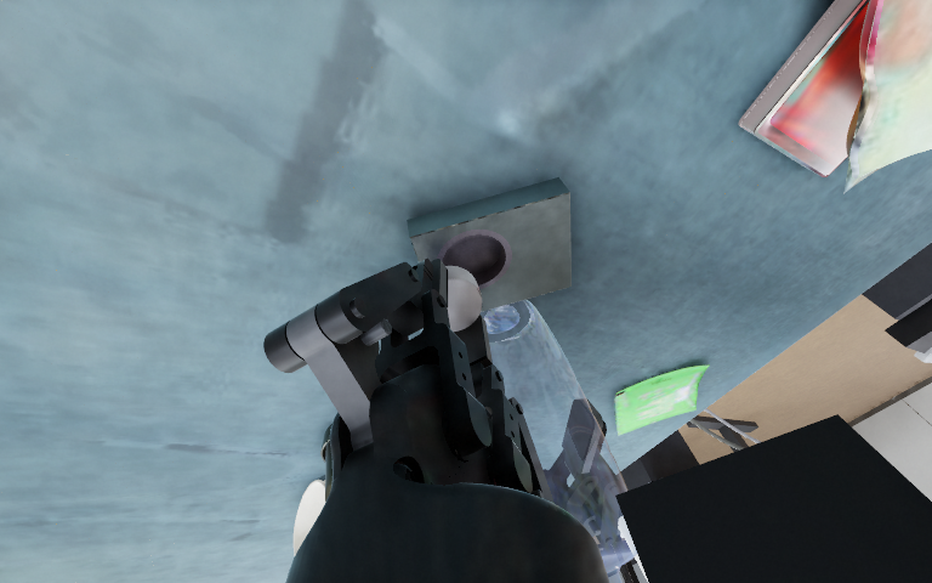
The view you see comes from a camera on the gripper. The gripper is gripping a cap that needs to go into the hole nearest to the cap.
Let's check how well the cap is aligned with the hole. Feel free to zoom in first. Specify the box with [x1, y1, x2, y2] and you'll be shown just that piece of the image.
[350, 180, 540, 370]
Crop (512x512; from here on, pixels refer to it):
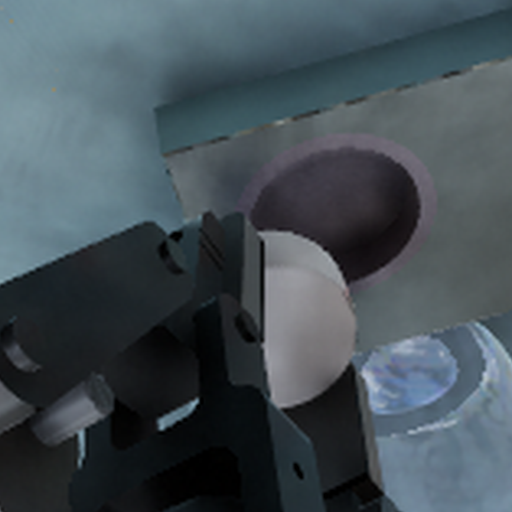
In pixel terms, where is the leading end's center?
(266, 300)
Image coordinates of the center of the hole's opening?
(335, 221)
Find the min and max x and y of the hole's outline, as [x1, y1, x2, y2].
[249, 148, 420, 286]
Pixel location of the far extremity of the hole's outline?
(350, 282)
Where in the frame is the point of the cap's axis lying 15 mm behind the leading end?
(274, 338)
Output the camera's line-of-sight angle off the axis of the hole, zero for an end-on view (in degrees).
40°
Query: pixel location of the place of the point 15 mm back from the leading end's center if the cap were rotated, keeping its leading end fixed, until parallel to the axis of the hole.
(278, 353)
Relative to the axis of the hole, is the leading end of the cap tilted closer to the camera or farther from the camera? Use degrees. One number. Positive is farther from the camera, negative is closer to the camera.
15
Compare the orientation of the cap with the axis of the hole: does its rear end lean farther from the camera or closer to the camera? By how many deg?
Closer, 15°
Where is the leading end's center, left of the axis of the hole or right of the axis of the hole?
Left
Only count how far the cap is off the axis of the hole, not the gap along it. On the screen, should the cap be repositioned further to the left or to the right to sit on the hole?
It should be repositioned further to the right.
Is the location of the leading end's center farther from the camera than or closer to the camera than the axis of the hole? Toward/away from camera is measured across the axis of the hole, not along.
Farther
